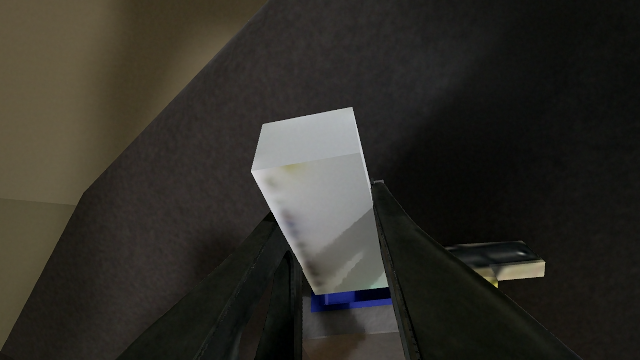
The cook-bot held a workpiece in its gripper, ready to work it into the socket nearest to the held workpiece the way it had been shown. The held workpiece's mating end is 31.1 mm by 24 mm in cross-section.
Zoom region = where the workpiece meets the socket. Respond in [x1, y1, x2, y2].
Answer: [170, 10, 520, 360]
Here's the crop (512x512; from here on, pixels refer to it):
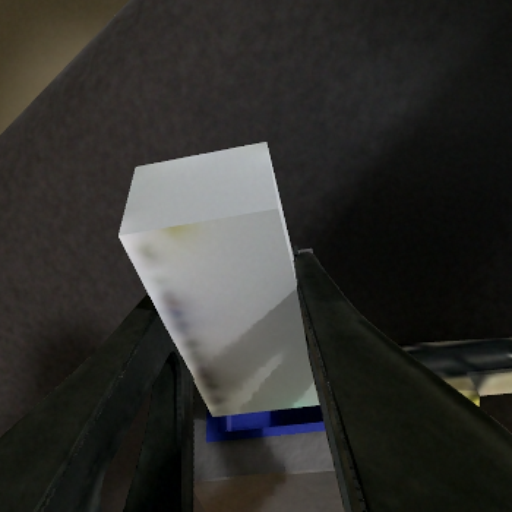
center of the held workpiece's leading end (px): [264, 371]
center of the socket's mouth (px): [267, 390]
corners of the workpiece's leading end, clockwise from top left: [212, 344], [310, 330], [325, 404], [212, 417]
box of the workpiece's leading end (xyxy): [212, 330, 325, 417]
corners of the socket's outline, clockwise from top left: [218, 363], [311, 351], [324, 421], [217, 432]
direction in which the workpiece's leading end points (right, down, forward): [0.21, 0.73, 0.65]
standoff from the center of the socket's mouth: 16 mm
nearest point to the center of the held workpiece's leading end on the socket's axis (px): [259, 361]
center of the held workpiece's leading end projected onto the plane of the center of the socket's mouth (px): [271, 400]
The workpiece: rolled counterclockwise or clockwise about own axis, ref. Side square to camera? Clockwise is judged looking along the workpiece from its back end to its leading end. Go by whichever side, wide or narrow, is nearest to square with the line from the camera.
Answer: clockwise
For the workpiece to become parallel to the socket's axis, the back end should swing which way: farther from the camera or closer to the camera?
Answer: farther
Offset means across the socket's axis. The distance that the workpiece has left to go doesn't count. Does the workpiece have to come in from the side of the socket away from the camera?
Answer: No
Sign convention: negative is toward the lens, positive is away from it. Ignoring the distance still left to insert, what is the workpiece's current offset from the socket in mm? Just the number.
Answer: -4
